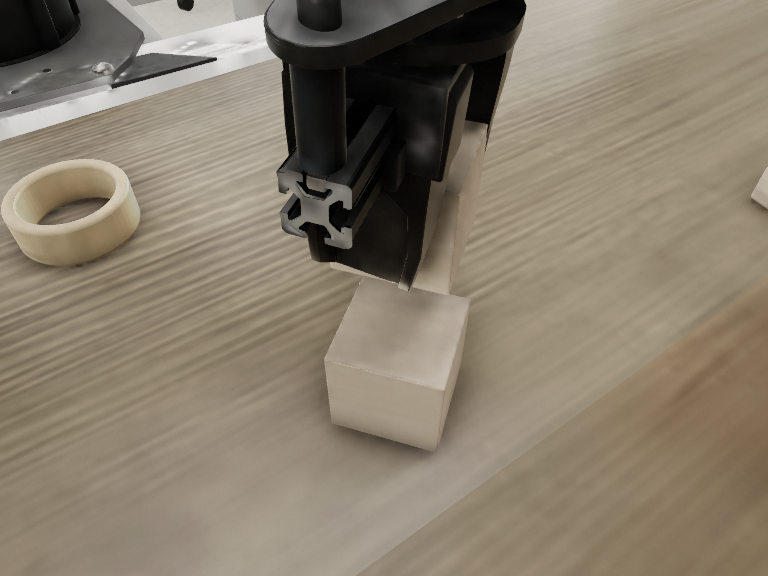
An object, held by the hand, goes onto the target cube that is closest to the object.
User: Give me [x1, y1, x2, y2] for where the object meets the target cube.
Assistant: [260, 140, 550, 430]
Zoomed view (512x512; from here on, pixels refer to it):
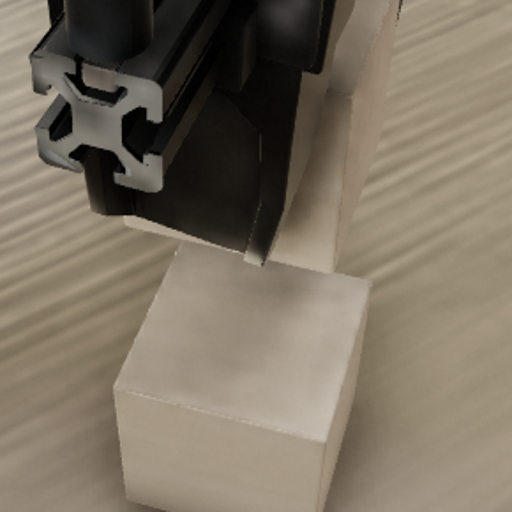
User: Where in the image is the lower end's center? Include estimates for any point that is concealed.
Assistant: (257,181)
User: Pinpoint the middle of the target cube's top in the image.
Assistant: (248,330)
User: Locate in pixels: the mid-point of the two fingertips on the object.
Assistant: (250,147)
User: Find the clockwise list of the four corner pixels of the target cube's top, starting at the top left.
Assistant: (181,236), (373,279), (327,443), (110,387)
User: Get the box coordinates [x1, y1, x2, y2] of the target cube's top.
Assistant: [110, 236, 373, 443]
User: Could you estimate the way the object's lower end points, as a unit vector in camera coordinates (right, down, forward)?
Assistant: [0.00, 0.69, 0.72]
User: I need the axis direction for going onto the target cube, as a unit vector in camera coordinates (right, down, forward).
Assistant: [0.00, 0.68, 0.73]
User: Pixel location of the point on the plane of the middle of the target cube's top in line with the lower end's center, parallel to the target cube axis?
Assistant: (255,239)
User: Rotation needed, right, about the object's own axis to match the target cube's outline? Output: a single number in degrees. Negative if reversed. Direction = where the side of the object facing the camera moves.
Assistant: 0.9
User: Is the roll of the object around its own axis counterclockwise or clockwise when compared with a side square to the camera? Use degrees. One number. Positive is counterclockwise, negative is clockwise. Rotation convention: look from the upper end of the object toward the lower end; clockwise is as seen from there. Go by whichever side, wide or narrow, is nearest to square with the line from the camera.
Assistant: -15.4
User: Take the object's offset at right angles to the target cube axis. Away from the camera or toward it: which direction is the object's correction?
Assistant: Toward the camera.
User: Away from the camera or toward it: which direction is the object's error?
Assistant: Away from the camera.
